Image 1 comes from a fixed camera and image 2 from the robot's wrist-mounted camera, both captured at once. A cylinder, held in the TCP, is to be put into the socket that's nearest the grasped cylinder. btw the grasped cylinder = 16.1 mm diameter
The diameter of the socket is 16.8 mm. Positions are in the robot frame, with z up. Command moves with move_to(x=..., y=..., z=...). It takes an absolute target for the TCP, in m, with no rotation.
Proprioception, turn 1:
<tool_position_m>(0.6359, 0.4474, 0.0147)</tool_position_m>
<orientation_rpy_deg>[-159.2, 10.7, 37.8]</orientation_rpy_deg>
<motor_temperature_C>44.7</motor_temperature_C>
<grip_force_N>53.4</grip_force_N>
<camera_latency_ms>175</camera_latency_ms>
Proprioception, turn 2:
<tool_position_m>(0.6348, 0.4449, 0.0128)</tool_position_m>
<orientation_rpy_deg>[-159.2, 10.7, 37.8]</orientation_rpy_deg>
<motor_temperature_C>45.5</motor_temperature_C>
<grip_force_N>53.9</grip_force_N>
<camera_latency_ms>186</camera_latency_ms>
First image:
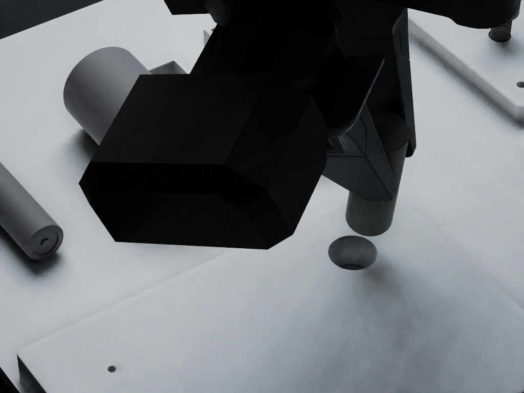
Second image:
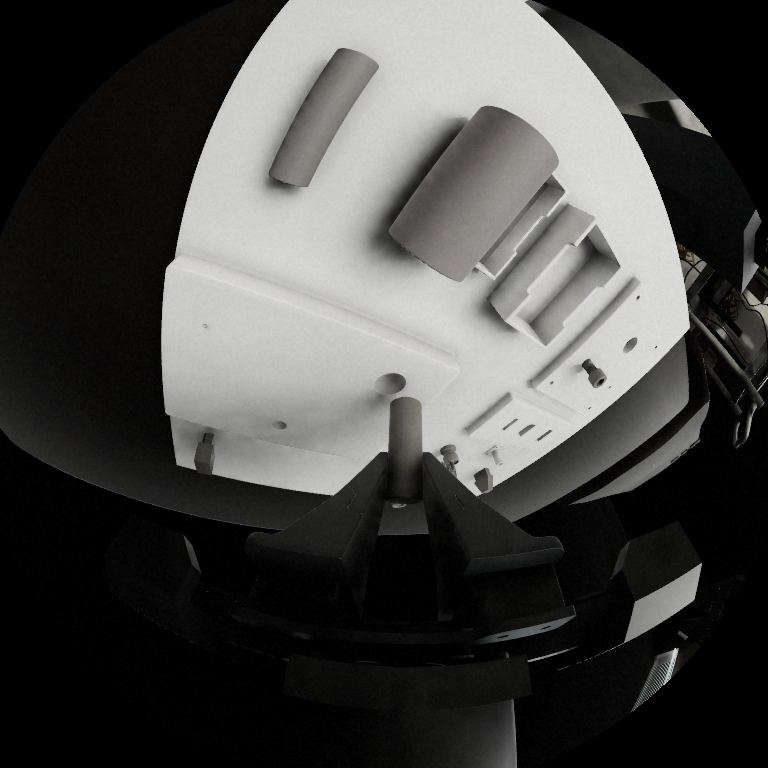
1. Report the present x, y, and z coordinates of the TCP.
(0.6348, 0.4449, 0.0128)
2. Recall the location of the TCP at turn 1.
(0.6359, 0.4474, 0.0147)
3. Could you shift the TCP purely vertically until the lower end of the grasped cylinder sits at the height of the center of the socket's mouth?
move_to(x=0.6348, y=0.4449, z=0.0006)
